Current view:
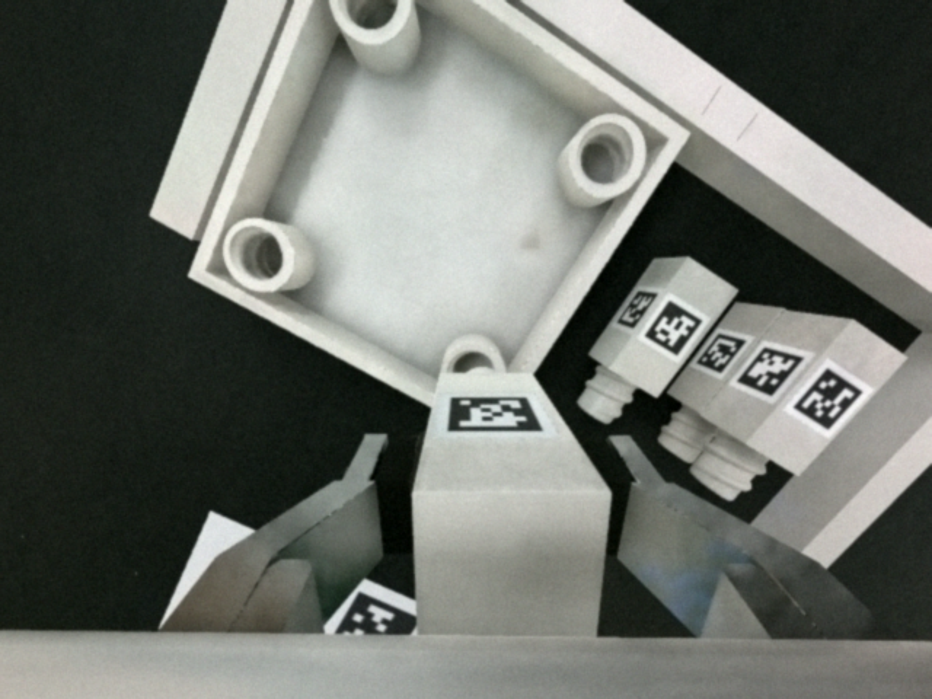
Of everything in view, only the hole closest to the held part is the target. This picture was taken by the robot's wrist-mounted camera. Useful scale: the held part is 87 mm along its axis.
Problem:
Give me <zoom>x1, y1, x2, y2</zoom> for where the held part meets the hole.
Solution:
<zoom>350, 310, 570, 530</zoom>
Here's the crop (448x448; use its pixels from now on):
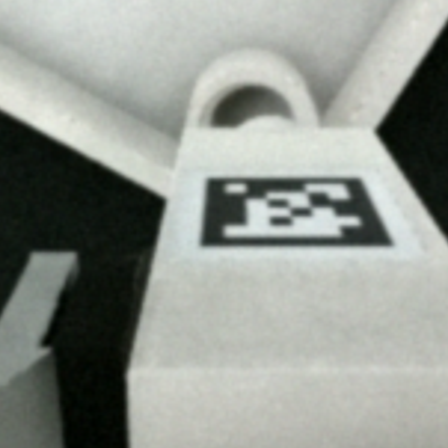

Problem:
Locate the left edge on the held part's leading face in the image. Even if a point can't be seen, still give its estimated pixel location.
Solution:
(218, 167)

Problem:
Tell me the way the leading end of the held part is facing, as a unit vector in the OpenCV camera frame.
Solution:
[-0.01, -0.22, 0.98]

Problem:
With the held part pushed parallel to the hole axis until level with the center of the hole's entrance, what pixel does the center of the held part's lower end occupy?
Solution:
(264, 121)

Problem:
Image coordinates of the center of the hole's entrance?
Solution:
(248, 130)

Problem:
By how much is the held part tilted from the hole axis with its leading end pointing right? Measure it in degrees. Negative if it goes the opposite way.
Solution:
-1

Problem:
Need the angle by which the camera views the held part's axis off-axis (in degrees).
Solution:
20°

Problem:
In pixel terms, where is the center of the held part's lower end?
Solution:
(269, 163)

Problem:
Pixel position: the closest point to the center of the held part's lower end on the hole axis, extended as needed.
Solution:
(250, 173)

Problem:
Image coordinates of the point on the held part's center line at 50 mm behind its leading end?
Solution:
(289, 293)
